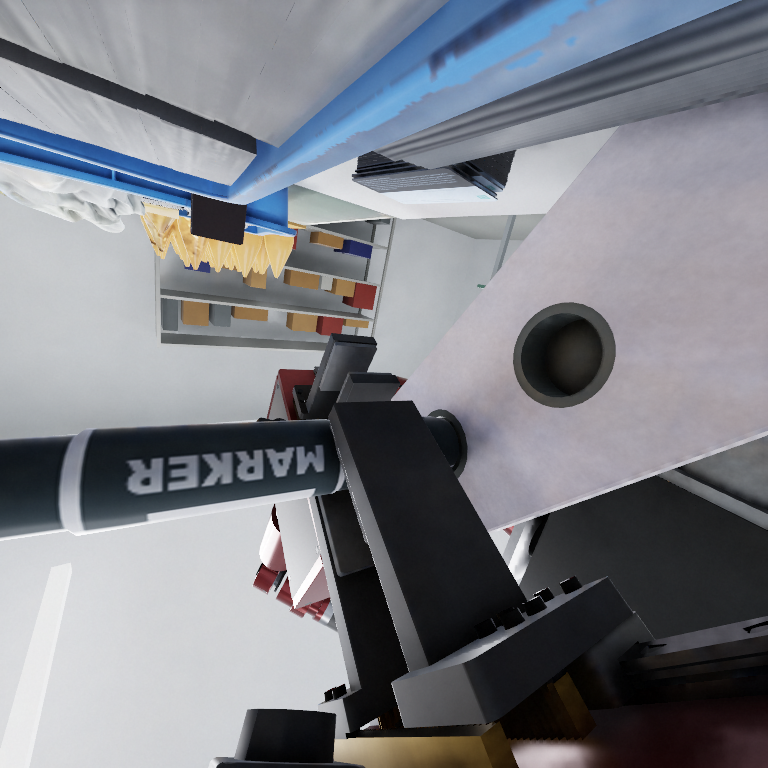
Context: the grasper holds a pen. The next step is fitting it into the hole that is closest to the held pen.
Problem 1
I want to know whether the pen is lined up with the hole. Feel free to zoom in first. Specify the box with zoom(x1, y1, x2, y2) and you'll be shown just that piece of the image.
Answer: zoom(250, 300, 530, 580)
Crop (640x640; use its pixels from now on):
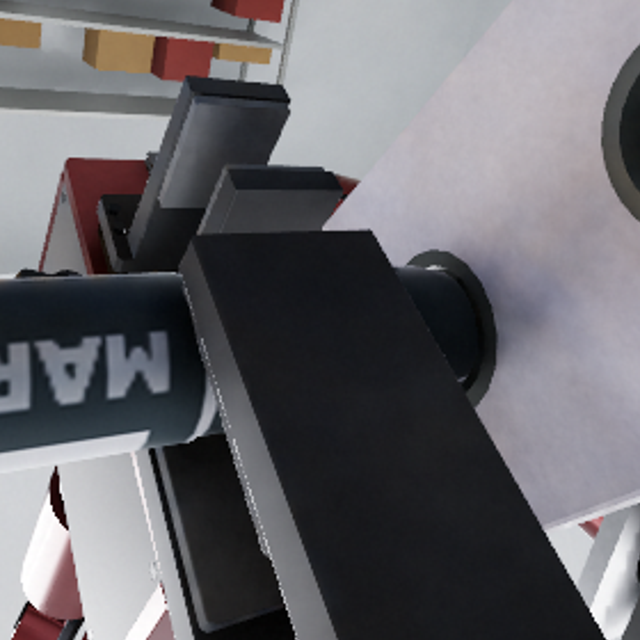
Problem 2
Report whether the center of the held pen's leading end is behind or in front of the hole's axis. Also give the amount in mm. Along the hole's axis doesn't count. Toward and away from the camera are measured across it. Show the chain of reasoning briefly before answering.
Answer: Leading end at [434, 330], hole at [437, 332]
Gap along the axis ≈ 2.2 mm
Pushed straight in, it lands at [444, 329]
Its miss has a component of 7.3 px toward the viewer
Scale that way ≈ 3.67 px/mm
Offset = 7.3 / 3.67 = 2.0 mm
So: 2.0 mm in front
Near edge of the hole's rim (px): [483, 328]
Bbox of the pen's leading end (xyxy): [396, 268, 478, 392]
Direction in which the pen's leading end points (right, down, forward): [0.86, 0.02, 0.52]
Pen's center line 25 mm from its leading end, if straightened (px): [311, 341]
